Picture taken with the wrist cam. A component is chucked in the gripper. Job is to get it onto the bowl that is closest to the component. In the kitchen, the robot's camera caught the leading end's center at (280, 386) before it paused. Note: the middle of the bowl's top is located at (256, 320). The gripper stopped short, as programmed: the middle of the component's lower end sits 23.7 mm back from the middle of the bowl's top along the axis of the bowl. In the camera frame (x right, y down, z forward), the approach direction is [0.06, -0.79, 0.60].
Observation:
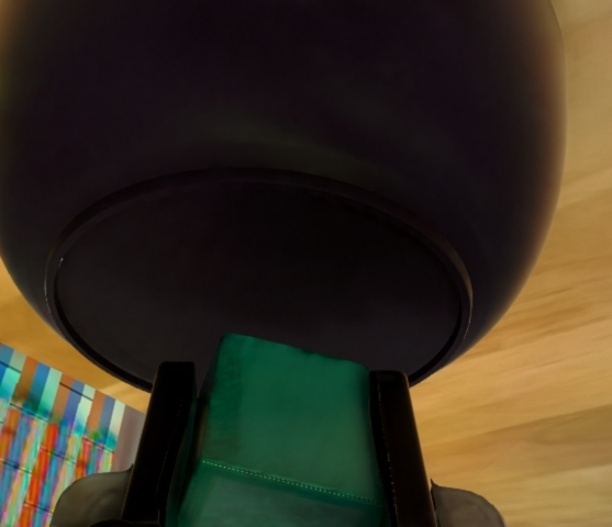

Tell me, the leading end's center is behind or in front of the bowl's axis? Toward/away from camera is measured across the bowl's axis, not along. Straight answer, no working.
in front
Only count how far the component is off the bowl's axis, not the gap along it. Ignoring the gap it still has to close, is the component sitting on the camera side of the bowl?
Yes
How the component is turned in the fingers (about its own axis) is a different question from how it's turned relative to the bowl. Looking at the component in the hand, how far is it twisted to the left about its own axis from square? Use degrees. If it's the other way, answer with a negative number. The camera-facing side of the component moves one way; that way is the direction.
-16
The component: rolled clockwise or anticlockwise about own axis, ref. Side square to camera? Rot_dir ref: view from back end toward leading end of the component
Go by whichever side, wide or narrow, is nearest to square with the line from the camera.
clockwise
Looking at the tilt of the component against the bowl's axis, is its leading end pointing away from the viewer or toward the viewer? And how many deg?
away, 18°
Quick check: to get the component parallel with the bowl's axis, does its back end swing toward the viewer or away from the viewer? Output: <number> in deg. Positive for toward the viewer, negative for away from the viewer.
-18
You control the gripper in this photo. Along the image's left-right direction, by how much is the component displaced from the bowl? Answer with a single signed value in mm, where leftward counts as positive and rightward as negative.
-7 mm
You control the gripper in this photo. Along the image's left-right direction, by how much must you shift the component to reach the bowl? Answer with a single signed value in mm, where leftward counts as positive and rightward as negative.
+7 mm
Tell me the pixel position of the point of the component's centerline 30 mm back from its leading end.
(275, 506)
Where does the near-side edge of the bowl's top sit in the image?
(260, 181)
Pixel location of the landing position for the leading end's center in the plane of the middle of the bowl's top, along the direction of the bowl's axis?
(285, 296)
